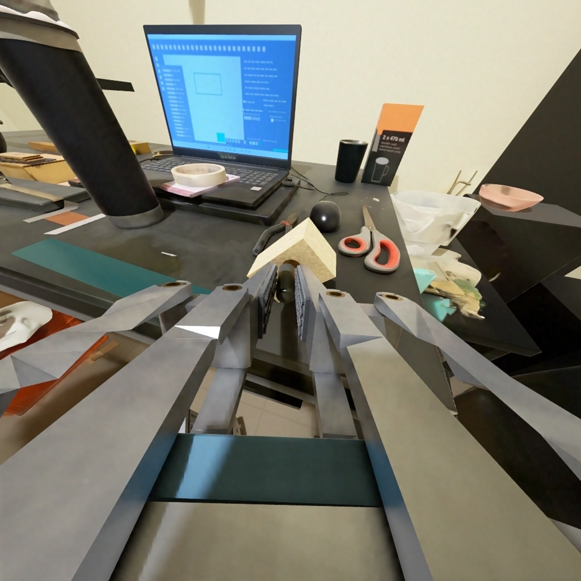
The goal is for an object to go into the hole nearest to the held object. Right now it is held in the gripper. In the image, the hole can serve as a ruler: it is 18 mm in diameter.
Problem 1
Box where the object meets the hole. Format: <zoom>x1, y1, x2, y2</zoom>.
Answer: <zoom>230, 210, 330, 310</zoom>
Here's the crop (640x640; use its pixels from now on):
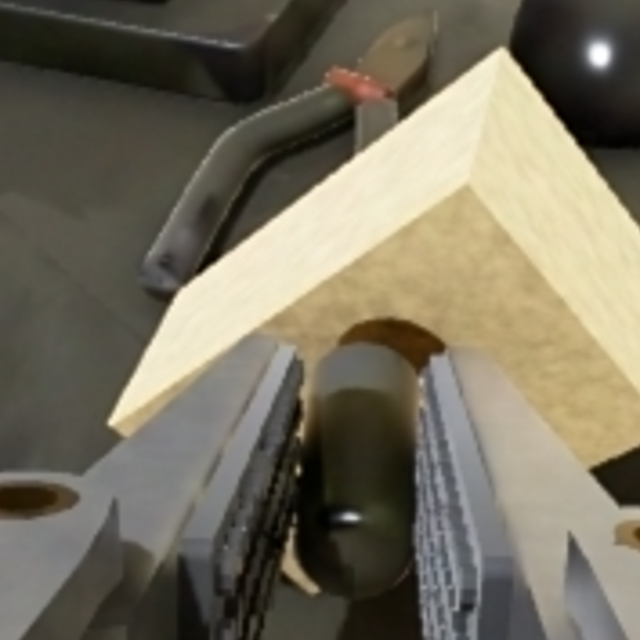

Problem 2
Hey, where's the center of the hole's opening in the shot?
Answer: (394, 371)

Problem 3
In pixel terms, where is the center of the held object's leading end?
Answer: (364, 391)

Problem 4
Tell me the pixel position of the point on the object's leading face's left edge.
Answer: (308, 379)

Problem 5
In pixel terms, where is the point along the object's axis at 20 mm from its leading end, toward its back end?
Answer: (357, 487)

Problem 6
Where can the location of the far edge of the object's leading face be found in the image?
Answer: (352, 435)

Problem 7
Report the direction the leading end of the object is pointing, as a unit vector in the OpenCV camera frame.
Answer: [0.03, -0.67, 0.74]

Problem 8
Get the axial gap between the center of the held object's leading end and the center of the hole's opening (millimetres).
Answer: 6

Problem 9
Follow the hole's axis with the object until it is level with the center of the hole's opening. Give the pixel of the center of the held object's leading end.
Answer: (372, 364)

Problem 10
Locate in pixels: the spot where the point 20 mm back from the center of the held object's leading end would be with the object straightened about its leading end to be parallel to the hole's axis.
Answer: (332, 495)

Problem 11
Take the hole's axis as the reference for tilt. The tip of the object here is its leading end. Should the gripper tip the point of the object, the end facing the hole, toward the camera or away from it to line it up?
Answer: Toward the camera

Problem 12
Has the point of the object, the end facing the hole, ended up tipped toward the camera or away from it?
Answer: Away from it

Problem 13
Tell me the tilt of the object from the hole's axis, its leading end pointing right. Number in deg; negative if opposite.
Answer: -8

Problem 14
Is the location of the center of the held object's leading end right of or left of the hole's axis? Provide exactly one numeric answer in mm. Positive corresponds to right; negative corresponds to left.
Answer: -3

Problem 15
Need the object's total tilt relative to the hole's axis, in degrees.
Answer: 10
